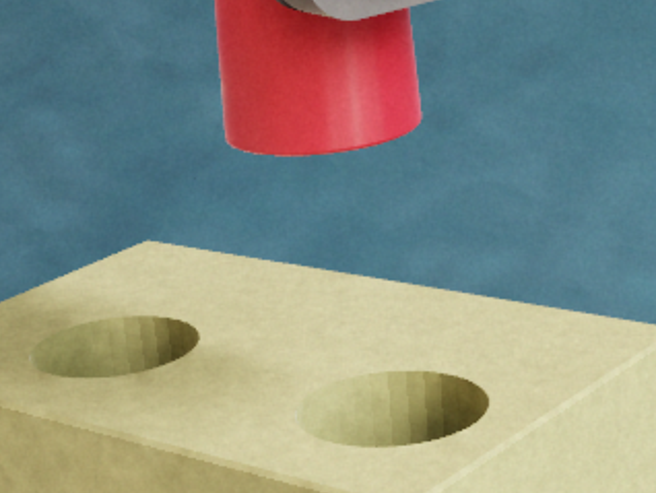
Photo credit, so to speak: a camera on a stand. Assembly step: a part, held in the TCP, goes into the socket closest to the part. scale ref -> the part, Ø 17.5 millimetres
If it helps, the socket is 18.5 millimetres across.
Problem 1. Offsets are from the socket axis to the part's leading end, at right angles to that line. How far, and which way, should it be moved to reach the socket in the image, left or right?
4.1 mm right
